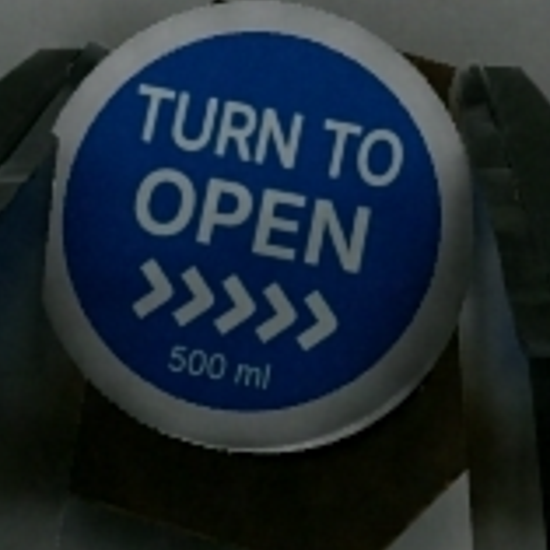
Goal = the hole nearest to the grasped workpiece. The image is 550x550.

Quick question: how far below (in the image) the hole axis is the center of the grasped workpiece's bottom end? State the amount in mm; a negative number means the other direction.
0.4
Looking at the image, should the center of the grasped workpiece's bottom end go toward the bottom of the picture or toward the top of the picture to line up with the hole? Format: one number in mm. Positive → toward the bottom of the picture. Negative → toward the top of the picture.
-0.4
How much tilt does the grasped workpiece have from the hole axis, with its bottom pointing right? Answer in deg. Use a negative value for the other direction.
2
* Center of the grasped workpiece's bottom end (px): (269, 244)
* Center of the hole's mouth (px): (280, 278)
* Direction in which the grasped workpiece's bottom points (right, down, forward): [0.02, 0.25, 0.97]
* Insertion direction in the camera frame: [-0.01, 0.26, 0.96]
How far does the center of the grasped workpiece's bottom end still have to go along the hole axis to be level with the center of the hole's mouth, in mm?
Can't tell exactly from nearly end-on: about 21 to 40 mm. A side view would settle it.
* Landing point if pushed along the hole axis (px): (281, 283)
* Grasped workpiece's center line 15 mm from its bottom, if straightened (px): (261, 218)
